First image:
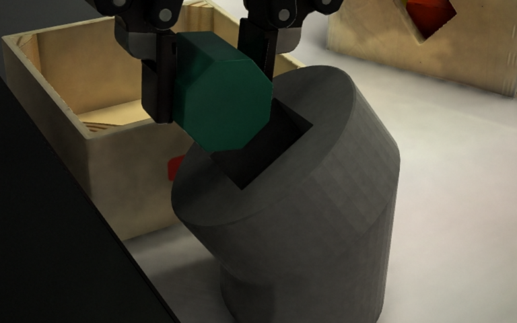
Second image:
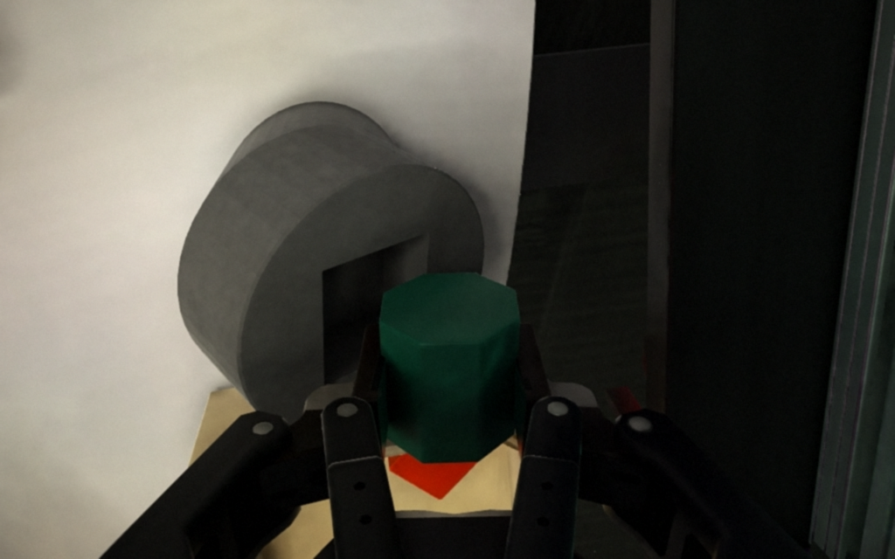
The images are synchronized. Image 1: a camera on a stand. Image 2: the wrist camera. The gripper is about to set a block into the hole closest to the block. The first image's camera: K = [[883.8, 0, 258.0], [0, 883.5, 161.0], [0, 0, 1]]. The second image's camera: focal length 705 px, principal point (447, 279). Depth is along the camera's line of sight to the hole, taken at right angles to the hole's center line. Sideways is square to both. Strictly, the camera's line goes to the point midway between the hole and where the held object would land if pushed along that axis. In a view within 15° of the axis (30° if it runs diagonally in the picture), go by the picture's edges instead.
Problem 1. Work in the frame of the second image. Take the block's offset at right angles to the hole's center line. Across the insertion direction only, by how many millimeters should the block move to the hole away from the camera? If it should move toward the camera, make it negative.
-4 mm
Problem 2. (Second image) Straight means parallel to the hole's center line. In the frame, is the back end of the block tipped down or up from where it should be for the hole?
up
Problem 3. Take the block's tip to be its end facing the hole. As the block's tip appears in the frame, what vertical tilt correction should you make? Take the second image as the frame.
Tip tilted up
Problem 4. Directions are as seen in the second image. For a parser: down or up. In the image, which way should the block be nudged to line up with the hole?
up
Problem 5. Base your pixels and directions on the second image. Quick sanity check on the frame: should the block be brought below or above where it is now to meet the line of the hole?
Above
